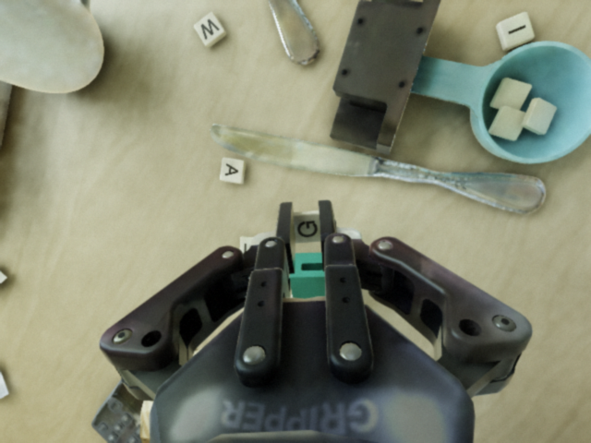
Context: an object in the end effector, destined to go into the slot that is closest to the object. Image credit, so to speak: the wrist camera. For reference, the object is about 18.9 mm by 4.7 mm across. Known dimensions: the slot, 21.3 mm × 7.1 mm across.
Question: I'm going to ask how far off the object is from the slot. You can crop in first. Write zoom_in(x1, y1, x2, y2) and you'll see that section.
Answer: zoom_in(260, 210, 380, 330)
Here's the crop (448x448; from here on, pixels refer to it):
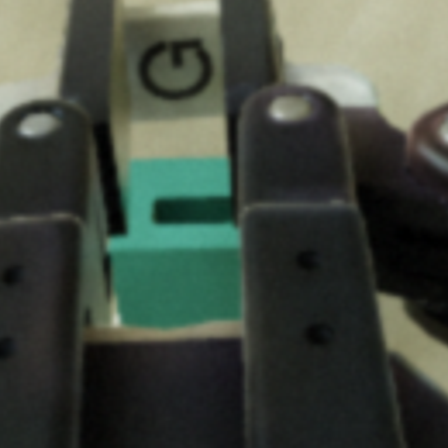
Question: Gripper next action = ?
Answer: Swing the object's tail end 6 deg to the near side, pivoting on its leading end. Turn it 4 deg clockwise, as seen from its tail end. Move the object 3.5 mm right and 6.2 mm to the far side. Then push it straight in.
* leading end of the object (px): [181, 114]
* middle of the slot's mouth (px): [211, 210]
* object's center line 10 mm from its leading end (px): [175, 59]
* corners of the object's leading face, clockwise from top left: [123, 111], [238, 102], [240, 117], [122, 126]
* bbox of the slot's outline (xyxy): [150, 195, 272, 225]
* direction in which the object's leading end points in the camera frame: [0.11, 0.89, 0.45]
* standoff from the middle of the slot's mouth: 26.3 mm
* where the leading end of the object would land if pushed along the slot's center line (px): [194, 236]
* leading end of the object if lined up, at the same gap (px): [200, 90]
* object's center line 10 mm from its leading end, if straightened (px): [175, 63]
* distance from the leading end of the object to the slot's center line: 7.1 mm
